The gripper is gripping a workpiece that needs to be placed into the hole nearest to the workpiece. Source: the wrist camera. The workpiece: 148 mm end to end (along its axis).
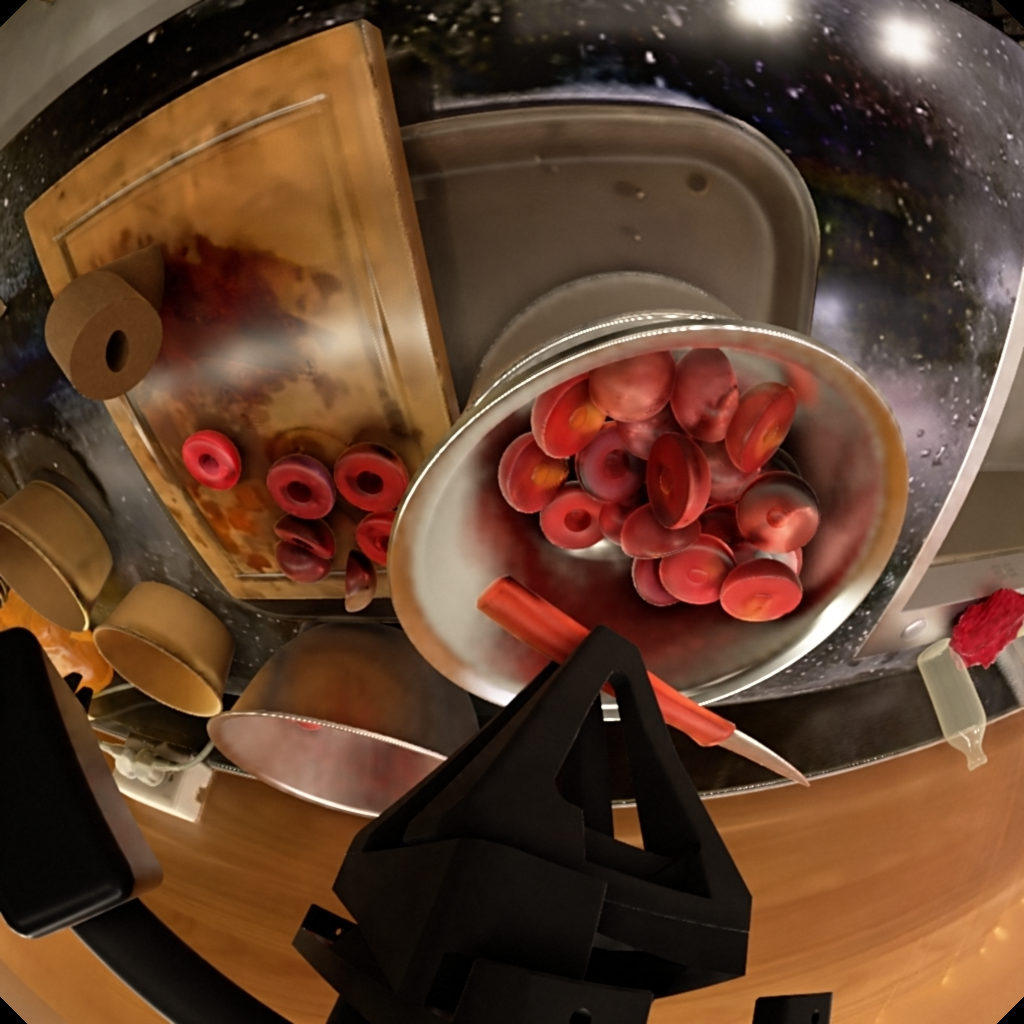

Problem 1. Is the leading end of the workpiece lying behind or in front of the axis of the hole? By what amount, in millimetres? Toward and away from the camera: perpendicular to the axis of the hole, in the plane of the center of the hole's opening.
Behind, 10 mm
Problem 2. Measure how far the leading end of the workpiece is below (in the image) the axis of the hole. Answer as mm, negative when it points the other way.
-18
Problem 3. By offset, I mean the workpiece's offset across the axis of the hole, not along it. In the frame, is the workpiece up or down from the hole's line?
It's up from the line in the frame.
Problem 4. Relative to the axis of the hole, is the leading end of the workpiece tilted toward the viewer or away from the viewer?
Toward
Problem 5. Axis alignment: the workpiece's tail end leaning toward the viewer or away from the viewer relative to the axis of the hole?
Away
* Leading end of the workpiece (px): [486, 589]
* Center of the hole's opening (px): [117, 351]
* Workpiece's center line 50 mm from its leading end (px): [628, 683]
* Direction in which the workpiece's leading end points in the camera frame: [-0.81, -0.58, -0.11]
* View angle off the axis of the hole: 38°
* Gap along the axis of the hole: 148 mm
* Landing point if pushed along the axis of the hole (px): [165, 326]
